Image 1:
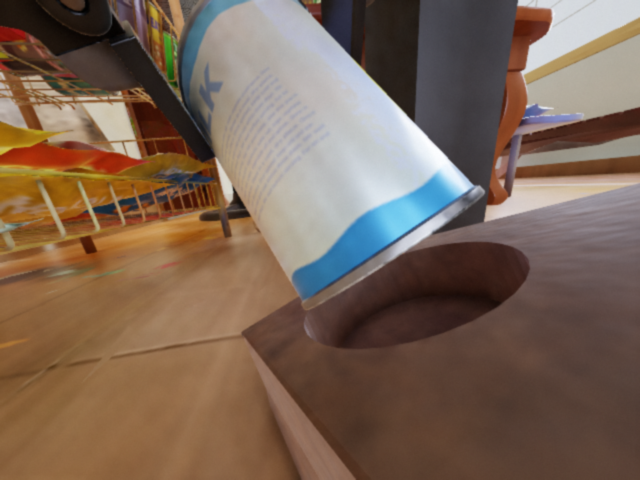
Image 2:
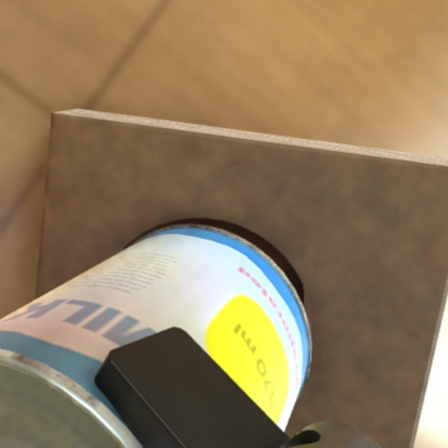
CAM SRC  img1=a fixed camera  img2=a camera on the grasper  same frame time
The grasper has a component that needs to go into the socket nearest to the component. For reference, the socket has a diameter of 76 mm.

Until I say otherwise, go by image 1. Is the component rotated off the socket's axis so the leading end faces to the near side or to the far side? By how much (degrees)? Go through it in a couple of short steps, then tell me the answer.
If it were straight, the component would be seen about 78° from end-on
It's seen about 87° from end-on
Its tail end leans 87 - 78 = 9° to the far side, so its leading end points to the near side
=> 9 degrees to the near side
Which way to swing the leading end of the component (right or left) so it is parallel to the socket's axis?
left
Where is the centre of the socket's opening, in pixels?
[391, 281]
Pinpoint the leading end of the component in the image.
[383, 256]
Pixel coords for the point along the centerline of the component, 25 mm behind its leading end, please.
[347, 208]
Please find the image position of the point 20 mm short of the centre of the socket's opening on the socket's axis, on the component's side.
[371, 235]
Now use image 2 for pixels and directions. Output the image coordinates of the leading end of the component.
[199, 331]
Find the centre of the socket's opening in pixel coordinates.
[200, 322]
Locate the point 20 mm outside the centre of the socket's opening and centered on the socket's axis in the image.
[196, 348]
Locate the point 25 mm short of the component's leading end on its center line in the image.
[170, 363]
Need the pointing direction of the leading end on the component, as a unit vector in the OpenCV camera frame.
[0.42, -0.14, 0.90]
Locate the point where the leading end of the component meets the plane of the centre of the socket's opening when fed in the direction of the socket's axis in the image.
[201, 319]
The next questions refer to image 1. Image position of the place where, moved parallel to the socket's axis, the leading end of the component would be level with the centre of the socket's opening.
[393, 279]
